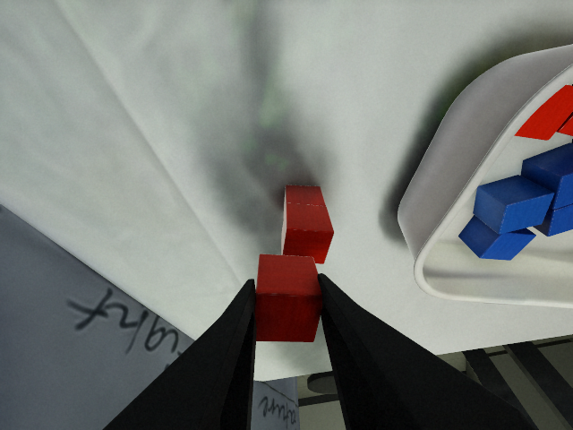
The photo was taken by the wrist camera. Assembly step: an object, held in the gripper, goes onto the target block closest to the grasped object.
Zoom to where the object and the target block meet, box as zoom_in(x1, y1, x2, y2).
zoom_in(170, 210, 350, 390)
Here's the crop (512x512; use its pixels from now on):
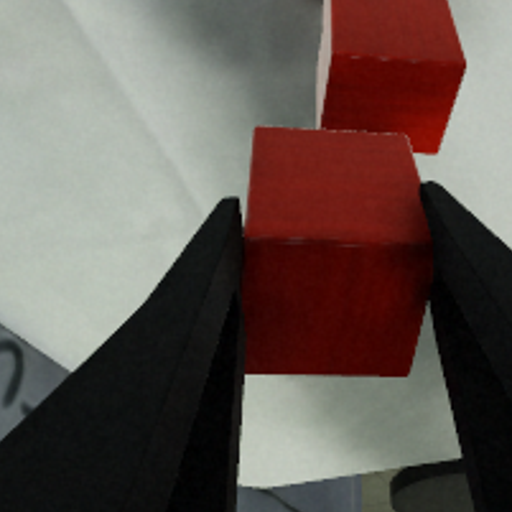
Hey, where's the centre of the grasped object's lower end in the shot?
(323, 190)
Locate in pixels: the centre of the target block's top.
(388, 108)
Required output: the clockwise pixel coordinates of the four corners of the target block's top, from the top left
(331, 52), (469, 64), (438, 157), (316, 148)
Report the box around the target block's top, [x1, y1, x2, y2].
[316, 52, 469, 157]
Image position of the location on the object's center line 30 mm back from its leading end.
(333, 309)
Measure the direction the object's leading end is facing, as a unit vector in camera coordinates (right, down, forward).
[-0.07, -0.41, 0.91]
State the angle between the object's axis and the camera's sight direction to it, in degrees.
40°
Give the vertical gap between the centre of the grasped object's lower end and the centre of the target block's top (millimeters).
22.8 mm
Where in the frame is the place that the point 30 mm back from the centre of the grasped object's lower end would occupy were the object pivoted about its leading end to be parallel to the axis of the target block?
(324, 332)
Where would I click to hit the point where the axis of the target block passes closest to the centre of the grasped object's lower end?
(398, 185)
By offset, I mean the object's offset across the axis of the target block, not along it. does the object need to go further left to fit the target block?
no
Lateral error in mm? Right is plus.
-16.0 mm
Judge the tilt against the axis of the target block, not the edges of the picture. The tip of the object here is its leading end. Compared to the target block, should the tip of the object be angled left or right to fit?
Right.
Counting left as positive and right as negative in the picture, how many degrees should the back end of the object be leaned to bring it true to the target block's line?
4°
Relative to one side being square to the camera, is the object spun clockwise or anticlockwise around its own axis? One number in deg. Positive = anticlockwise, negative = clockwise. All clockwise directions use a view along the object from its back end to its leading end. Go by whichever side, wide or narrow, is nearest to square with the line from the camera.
-10
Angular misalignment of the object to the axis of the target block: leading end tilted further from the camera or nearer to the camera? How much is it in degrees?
Further, 12°
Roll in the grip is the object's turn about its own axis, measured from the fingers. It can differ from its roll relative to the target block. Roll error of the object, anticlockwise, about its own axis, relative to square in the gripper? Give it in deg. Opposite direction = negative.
-9
